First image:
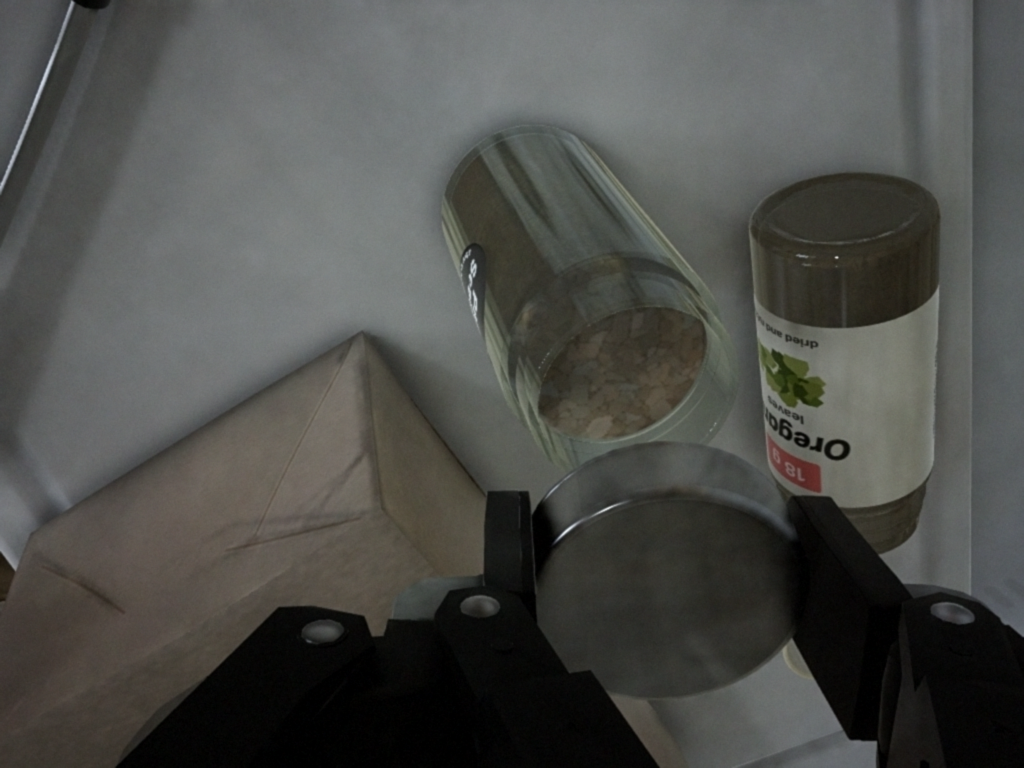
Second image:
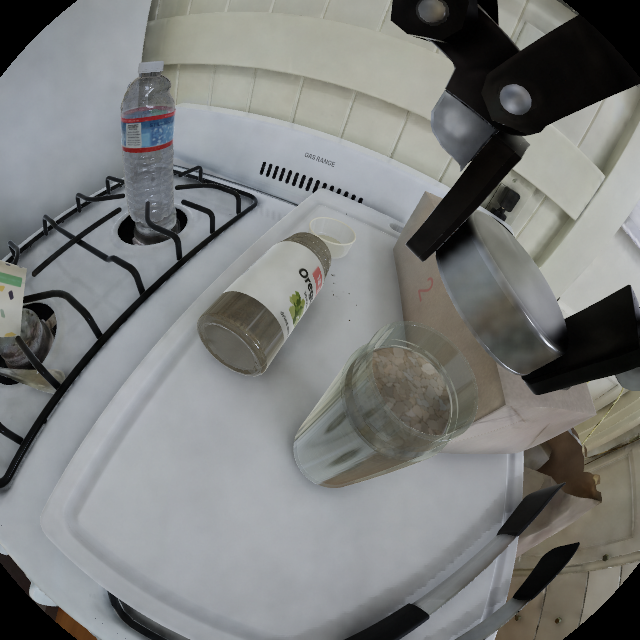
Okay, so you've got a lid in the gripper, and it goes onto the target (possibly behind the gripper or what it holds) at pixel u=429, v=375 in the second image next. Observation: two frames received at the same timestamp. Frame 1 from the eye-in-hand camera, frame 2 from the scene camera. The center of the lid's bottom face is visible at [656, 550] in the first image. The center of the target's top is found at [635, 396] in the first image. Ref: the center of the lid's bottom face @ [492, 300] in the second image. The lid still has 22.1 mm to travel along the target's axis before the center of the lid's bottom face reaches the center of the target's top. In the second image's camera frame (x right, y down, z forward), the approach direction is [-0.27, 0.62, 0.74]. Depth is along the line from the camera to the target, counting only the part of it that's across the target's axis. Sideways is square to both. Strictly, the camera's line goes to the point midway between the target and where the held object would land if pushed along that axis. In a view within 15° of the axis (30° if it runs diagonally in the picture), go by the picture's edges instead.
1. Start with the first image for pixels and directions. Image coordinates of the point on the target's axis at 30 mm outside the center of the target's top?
[696, 501]

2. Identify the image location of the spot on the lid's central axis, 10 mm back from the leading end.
[665, 592]

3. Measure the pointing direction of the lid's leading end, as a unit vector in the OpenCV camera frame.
[-0.02, -0.52, 0.85]

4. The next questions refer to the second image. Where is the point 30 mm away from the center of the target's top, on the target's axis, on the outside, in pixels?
[501, 305]

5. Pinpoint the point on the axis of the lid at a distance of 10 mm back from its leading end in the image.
[519, 280]

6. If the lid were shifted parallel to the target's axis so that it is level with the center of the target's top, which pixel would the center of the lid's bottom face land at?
[448, 345]

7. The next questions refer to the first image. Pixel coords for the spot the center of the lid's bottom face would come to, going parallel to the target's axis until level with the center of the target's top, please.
[617, 472]

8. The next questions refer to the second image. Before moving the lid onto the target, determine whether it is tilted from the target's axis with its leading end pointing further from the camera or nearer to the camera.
Nearer

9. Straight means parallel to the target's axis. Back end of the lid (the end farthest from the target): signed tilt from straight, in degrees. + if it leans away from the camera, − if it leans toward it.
3°

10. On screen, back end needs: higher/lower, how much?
Higher, 10°

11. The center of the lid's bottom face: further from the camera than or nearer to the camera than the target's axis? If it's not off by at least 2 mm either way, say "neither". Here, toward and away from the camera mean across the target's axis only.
Further

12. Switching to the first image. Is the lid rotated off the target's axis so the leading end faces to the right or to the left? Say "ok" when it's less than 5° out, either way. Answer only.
Right

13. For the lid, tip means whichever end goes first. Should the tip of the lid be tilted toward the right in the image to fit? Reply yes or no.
no
